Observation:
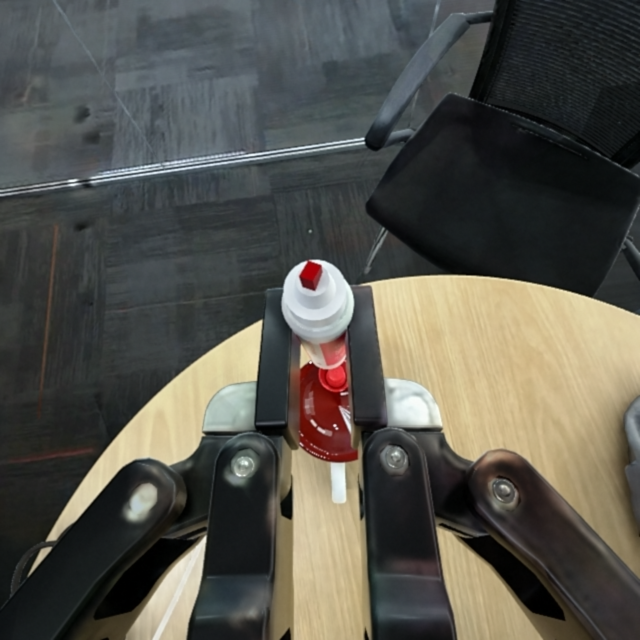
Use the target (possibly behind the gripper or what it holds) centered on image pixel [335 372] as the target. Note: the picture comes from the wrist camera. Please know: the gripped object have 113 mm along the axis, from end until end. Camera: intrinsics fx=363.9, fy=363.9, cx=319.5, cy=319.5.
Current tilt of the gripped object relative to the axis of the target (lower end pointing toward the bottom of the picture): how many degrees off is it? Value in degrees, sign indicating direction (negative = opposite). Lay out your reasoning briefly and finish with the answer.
Lower end at [327, 349]
50 mm back along its center line: [323, 331]
If it were straight, that would be at [323, 316]
The difference has a component of 15.0 px toward the bottom of the picture
At about 2.81 px/mm, that's 15.0 / 2.81 = 5.3 mm
Its upper end leans asin(5.3 / 50) = 6° that way, so its lower end points toward the top of the picture
So: -6
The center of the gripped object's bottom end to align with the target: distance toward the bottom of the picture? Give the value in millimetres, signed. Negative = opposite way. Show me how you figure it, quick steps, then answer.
Lower end at [327, 349], target at [335, 372]
Gap along the axis ≈ 27.3 mm
Pushed straight on, it lands at [329, 361]
Its miss has a component of 11.1 px toward the top of the picture
Scale that way ≈ 1.83 px/mm
Offset = 11.1 / 1.83 = 6.1 mm
So: 6.1
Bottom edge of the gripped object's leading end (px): [327, 369]
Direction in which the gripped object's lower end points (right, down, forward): [0.05, 0.20, 0.98]
